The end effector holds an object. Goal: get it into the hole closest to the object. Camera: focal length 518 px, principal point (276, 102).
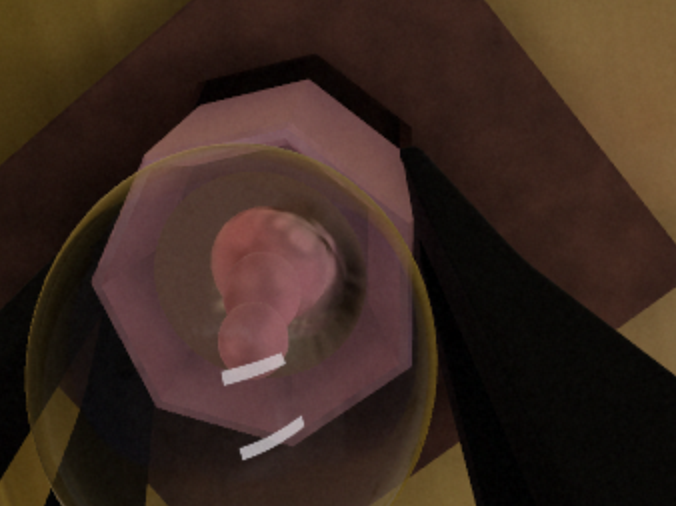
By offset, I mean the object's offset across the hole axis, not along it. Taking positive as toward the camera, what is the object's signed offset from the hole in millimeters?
-2 mm
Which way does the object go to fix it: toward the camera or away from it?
Toward the camera, 2 mm.
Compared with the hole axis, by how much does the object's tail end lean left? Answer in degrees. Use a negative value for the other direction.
+5
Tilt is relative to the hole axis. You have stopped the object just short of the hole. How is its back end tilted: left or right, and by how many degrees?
Left, 5°
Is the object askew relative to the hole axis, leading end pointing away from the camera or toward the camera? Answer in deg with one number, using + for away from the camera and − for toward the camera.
0
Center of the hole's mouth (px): (286, 188)
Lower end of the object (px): (282, 203)
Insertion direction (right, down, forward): [0.03, -0.11, 0.99]
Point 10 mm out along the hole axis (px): (286, 203)
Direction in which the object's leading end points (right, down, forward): [0.12, -0.11, 0.99]
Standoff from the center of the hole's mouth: 2 mm
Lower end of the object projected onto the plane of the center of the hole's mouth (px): (282, 199)
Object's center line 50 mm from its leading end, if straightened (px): (275, 361)
